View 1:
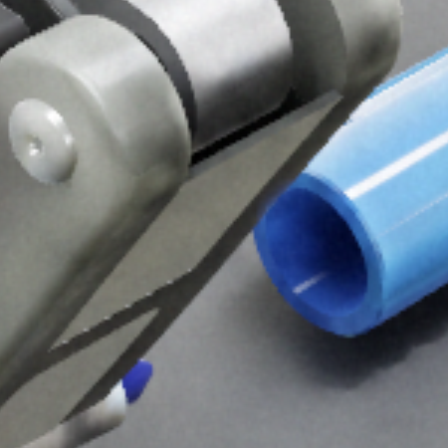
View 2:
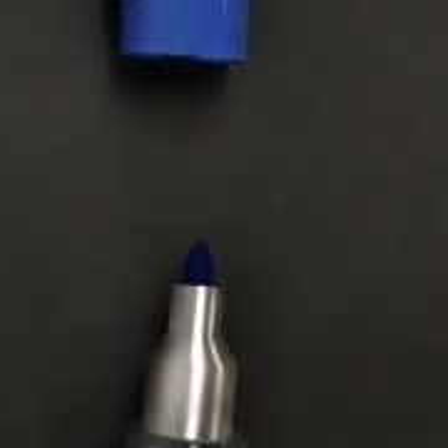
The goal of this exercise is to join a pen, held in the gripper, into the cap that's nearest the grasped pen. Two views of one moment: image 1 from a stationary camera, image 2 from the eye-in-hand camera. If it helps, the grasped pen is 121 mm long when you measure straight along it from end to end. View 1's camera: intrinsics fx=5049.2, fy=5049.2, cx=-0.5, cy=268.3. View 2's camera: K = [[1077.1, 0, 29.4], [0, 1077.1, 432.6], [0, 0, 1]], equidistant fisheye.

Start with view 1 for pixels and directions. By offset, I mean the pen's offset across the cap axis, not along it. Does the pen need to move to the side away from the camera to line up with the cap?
Yes
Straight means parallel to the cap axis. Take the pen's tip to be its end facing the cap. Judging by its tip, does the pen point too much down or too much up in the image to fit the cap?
down
